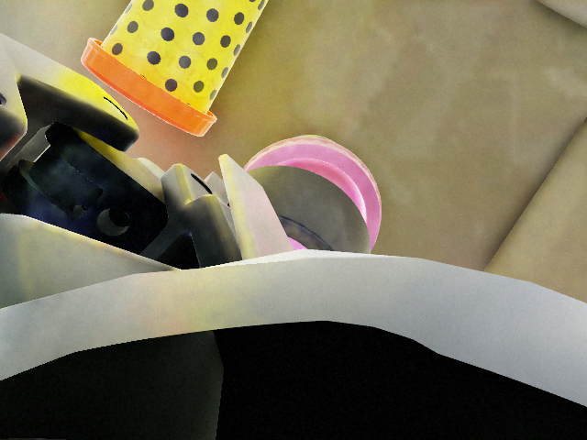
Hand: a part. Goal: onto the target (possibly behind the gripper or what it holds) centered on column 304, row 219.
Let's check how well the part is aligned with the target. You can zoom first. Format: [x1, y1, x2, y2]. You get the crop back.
[100, 40, 440, 380]
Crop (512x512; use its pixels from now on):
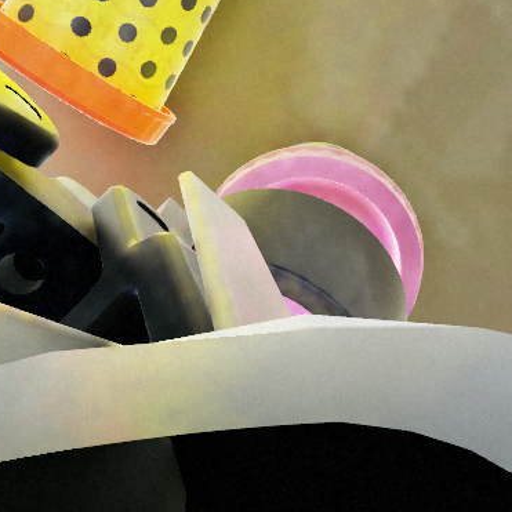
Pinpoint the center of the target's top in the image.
(307, 269)
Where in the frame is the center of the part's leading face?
(282, 302)
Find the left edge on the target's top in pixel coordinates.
(194, 250)
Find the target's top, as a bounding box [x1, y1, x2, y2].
[195, 157, 421, 374]
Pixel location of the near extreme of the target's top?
(326, 158)
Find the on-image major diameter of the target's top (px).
228 px
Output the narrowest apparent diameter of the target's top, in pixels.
216 px
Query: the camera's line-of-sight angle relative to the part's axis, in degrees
34°
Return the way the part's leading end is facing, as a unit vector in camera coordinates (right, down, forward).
[0.24, -0.47, 0.85]
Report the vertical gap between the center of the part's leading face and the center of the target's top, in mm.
33.0 mm
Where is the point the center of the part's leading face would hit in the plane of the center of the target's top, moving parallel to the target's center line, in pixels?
(292, 250)
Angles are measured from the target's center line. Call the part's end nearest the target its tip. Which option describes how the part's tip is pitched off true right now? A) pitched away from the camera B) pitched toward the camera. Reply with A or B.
B
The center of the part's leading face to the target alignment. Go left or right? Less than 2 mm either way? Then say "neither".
Right
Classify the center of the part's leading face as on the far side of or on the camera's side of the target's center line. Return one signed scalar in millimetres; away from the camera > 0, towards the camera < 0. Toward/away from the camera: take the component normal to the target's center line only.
-3.7
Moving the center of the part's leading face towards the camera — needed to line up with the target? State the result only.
No
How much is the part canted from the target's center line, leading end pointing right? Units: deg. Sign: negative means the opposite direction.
9
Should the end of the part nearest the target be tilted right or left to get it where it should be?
left
